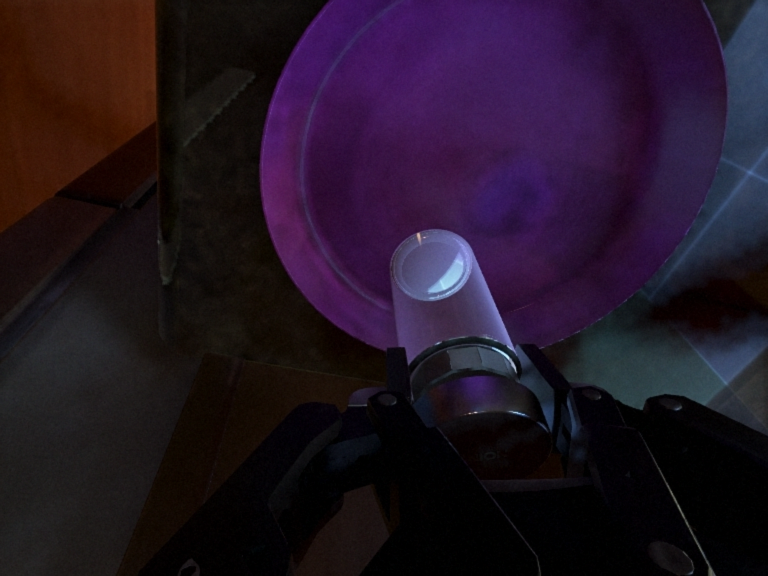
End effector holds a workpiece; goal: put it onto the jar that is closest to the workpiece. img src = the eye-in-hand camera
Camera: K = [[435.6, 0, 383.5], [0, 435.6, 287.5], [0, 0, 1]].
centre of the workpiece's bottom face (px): (472, 420)
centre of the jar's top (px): (468, 405)
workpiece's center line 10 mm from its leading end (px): (478, 448)
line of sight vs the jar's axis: 52 degrees
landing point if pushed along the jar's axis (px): (467, 401)
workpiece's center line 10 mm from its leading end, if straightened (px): (479, 447)
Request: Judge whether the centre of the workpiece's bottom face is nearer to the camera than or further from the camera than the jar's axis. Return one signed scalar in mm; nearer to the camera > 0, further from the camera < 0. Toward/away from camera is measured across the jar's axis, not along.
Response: 2.3
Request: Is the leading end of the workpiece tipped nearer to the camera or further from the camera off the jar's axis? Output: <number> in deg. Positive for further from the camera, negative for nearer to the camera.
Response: -2
